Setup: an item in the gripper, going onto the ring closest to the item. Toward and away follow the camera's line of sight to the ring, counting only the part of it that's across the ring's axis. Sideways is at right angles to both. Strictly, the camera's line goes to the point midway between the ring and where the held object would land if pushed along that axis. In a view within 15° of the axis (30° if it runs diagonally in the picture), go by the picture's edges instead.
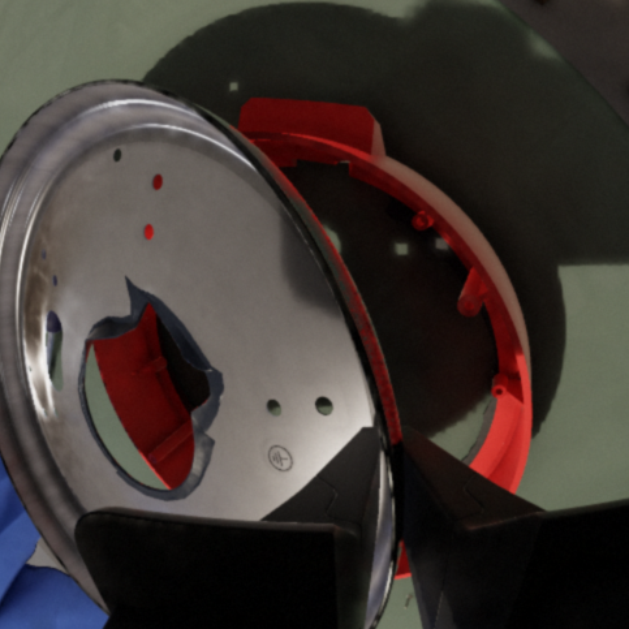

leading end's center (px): [160, 424]
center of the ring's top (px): [252, 422]
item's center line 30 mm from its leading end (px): [100, 453]
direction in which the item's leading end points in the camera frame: [0.41, -0.22, 0.89]
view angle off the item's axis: 54 degrees
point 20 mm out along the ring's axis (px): [226, 448]
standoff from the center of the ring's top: 33.3 mm
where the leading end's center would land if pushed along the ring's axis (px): [210, 385]
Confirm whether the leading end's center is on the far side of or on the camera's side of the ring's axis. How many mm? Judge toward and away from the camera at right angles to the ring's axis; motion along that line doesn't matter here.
far side, 5.3 mm
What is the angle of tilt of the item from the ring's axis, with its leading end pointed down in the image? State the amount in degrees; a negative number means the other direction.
9
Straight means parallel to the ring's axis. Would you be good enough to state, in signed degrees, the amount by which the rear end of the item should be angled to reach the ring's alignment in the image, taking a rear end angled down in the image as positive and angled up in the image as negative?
+9°
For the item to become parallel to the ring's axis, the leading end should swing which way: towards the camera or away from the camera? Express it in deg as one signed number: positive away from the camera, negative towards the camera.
-6
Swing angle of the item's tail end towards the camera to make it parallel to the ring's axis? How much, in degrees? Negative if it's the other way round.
-6
